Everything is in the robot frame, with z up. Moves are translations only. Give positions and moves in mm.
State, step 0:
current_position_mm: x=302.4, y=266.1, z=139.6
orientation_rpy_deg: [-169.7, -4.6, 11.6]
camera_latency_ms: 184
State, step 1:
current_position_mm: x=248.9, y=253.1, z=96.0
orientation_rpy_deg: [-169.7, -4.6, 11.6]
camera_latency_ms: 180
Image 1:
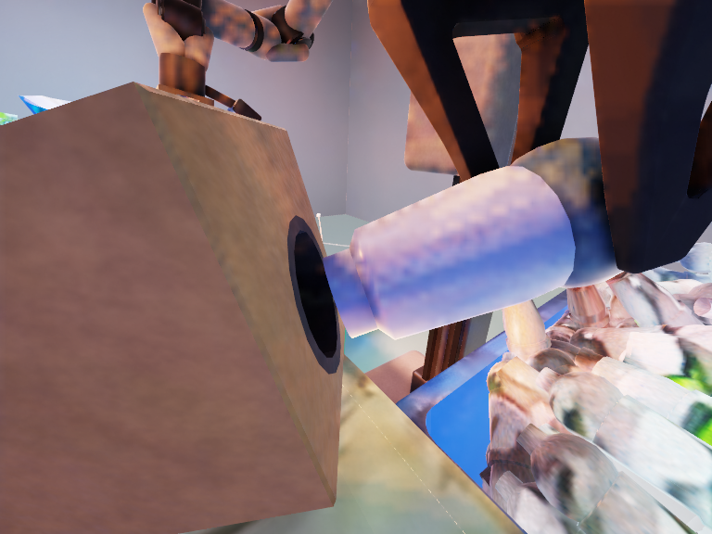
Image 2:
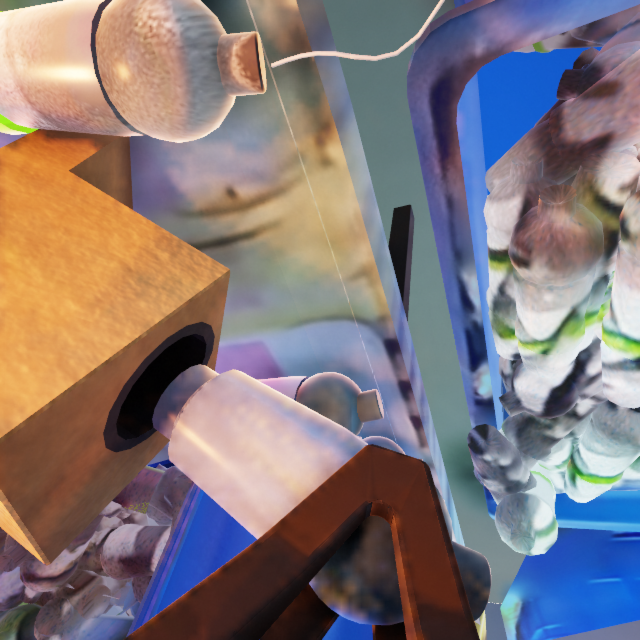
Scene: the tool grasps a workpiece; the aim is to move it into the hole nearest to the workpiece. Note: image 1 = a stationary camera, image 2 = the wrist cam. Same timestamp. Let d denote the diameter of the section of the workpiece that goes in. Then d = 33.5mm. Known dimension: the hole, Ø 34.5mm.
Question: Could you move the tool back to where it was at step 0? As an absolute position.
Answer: x=302.4, y=266.1, z=139.6

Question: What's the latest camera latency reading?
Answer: 180 ms
